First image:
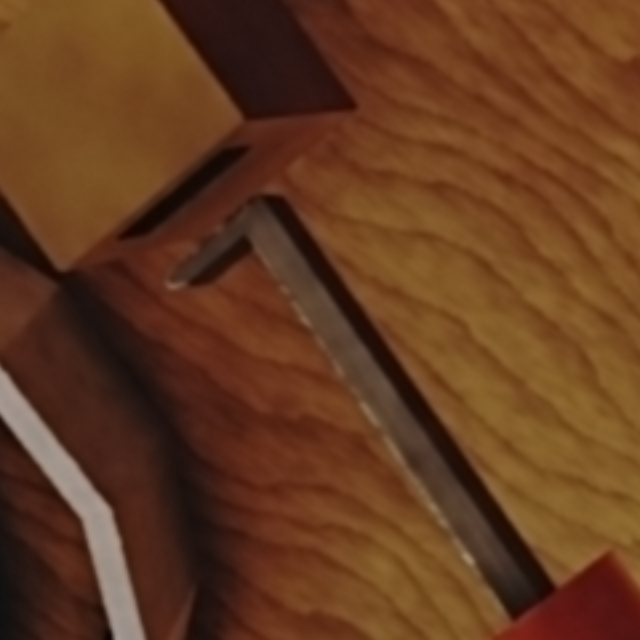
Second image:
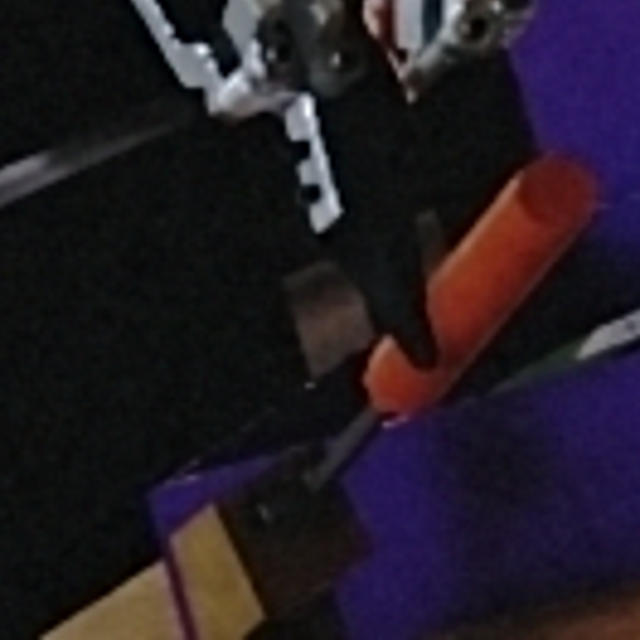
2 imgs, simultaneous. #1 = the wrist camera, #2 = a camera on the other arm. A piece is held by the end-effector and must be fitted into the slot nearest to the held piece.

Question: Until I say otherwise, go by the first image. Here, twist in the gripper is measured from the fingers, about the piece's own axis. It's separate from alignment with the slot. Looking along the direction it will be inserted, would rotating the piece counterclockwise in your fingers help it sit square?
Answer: No
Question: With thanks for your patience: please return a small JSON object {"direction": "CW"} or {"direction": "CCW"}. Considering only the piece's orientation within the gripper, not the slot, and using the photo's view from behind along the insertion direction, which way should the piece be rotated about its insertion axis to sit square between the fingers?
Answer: {"direction": "CW"}
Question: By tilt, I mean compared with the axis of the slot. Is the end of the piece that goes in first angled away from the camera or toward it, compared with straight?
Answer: away
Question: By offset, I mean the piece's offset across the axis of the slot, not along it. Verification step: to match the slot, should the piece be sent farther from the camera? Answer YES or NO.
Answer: NO
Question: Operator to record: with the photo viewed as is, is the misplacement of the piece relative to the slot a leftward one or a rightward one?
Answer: Rightward
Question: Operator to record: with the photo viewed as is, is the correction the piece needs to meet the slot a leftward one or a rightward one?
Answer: Leftward
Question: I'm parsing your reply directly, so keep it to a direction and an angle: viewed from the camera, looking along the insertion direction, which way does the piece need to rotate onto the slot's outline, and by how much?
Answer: counterclockwise 3°
